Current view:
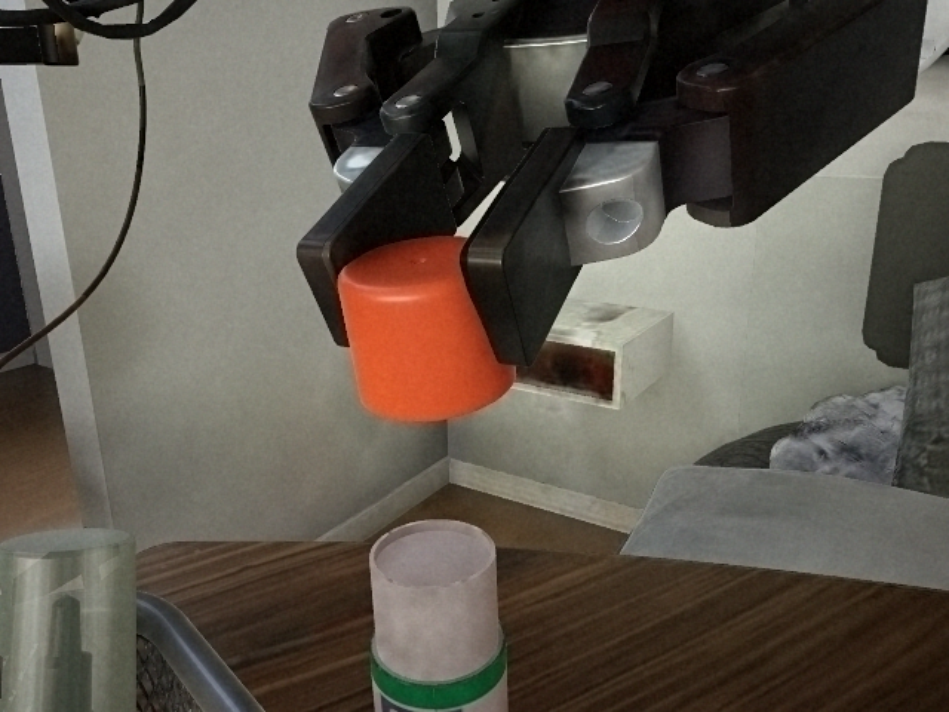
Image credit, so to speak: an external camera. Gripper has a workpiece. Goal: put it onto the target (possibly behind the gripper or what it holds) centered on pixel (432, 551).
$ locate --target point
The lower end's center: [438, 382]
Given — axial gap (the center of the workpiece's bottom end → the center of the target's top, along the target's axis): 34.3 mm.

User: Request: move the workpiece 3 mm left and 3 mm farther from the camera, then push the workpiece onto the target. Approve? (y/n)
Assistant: No. Swing the workpiece's rear end 5.7° right and 6.6° farther from the camera, pivoting on its lower end. Then make that move, and slide it straight on.
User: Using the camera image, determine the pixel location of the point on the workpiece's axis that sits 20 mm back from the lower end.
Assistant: [419, 269]
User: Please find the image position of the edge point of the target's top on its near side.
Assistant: [434, 589]
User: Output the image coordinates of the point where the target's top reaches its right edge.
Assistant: [495, 547]
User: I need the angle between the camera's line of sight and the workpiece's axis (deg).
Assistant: 63.3°
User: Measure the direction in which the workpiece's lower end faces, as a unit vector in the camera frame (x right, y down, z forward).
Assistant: [0.13, 0.90, 0.43]
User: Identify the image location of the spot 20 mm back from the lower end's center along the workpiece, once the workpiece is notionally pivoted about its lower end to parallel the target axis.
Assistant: [431, 264]
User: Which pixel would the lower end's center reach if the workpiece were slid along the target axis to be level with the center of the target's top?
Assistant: [447, 560]
